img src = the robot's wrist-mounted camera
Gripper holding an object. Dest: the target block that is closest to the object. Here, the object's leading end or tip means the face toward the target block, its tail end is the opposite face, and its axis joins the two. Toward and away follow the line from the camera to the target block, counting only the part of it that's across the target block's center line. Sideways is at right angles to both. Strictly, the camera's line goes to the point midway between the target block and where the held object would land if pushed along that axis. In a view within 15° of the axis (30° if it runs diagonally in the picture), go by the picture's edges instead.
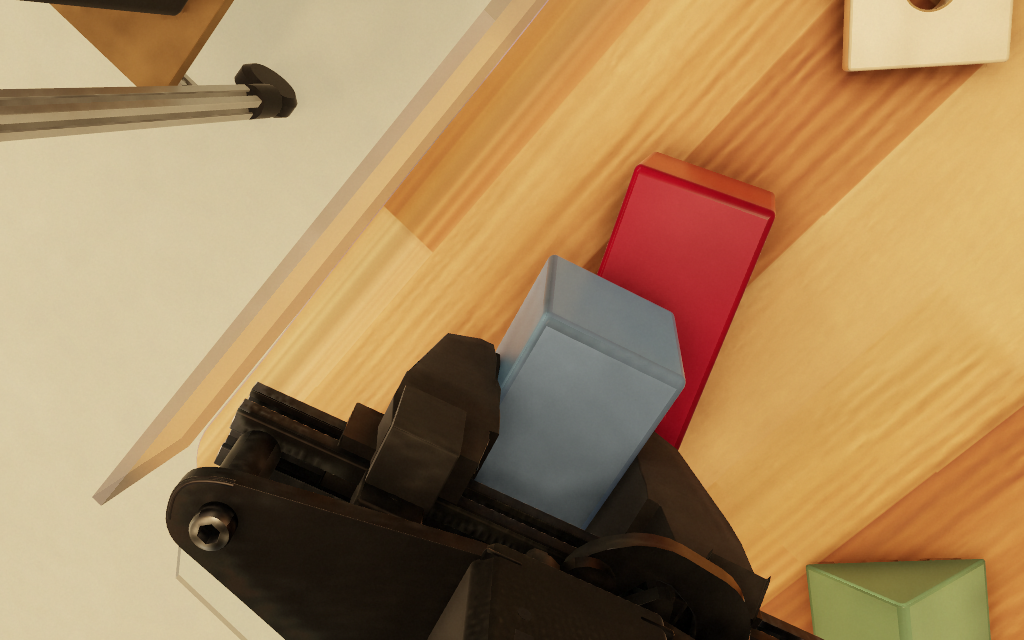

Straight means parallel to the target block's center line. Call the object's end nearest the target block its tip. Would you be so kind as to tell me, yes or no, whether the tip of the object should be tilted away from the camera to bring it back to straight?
Yes

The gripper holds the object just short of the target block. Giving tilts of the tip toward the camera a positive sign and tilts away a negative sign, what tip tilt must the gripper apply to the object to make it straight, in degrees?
-6°

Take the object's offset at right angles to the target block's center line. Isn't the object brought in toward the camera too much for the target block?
No

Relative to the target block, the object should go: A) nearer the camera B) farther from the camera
A

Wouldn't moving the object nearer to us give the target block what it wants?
Yes

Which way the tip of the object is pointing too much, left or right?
It points too much to the left.

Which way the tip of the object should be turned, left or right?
It should be turned to the right.

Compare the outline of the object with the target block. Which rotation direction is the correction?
Counterclockwise

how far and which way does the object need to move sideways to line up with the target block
12 mm right

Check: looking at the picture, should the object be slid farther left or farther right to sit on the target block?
Farther right

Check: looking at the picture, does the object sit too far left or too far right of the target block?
Too far left
